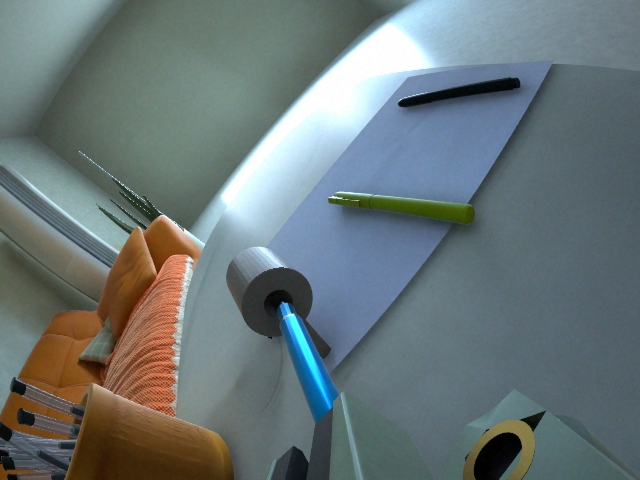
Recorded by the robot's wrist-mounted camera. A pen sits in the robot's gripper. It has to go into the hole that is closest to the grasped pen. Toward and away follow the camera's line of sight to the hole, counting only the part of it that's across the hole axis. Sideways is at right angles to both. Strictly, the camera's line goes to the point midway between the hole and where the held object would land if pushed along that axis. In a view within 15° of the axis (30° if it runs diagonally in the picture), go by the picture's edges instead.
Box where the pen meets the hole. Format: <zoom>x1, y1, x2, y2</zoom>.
<zoom>240, 270, 340, 370</zoom>
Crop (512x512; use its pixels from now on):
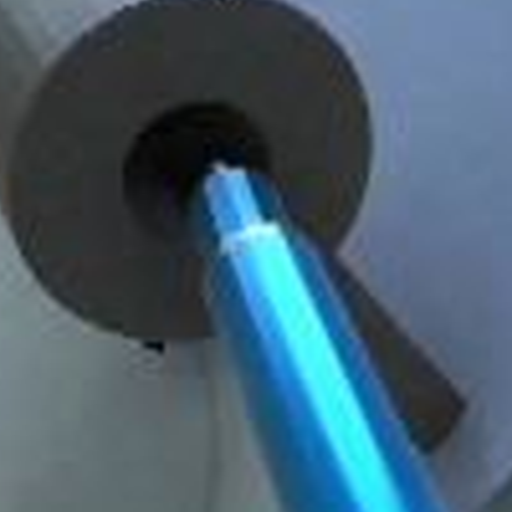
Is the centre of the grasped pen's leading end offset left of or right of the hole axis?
right
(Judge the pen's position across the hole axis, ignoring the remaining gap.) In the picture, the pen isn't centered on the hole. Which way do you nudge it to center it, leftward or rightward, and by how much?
Leftward, 2.0 mm
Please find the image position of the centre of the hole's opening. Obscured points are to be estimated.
(197, 174)
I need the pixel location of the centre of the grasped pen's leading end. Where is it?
(217, 167)
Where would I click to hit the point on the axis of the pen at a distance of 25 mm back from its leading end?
(265, 287)
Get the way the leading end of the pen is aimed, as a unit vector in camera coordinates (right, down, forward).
[-0.28, -0.26, 0.92]
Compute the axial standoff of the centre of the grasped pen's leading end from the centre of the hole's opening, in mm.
0.8
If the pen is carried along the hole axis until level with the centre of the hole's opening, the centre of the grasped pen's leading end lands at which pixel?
(214, 164)
